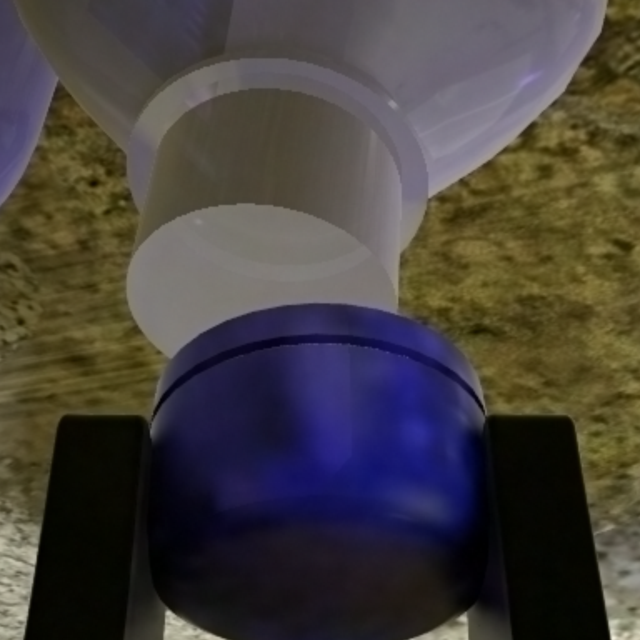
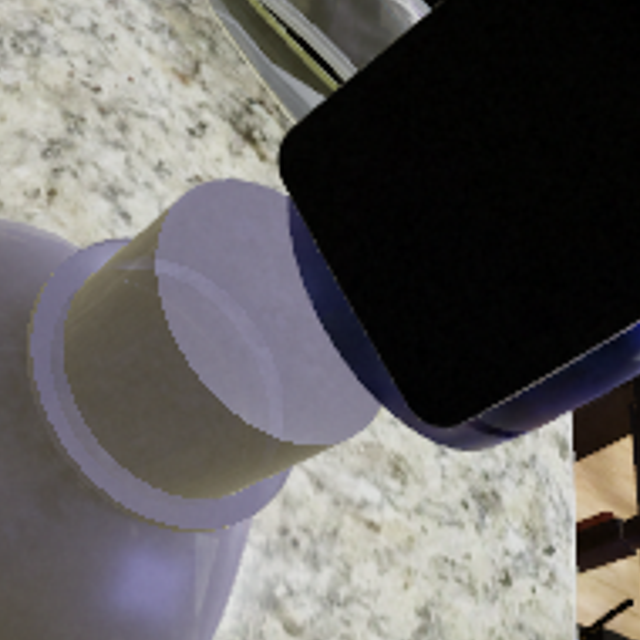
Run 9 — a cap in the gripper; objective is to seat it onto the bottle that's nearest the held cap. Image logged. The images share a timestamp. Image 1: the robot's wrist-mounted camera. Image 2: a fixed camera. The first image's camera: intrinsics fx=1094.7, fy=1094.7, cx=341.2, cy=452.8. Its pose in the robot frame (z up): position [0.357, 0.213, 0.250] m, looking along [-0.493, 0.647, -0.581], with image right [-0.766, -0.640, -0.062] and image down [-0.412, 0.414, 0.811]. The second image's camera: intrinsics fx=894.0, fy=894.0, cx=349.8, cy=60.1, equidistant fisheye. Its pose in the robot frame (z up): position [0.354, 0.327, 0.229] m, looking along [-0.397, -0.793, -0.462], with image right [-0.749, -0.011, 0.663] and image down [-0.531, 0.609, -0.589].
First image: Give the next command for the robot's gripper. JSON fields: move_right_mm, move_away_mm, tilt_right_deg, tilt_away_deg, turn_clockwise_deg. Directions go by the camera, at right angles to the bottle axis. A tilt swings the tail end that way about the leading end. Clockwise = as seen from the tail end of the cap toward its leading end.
{"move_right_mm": -6.6, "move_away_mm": -3.4, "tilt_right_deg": -5, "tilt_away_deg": -1, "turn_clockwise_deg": 0}
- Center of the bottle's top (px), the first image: (261, 307)
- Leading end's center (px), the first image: (319, 412)
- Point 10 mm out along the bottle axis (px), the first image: (250, 388)
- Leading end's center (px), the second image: (417, 286)
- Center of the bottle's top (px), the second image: (283, 305)
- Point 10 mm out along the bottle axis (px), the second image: (360, 251)
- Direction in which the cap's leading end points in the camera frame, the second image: [-0.72, 0.57, 0.40]
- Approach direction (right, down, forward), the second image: [-0.66, 0.59, 0.46]
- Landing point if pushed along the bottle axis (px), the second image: (347, 331)
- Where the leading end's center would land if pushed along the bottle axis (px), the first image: (326, 339)

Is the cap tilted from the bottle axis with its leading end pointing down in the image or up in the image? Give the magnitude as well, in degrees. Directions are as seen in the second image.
2.2° up

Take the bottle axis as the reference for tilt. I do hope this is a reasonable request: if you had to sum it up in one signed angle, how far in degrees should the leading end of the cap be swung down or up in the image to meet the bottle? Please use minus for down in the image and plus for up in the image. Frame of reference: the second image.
-2.2°
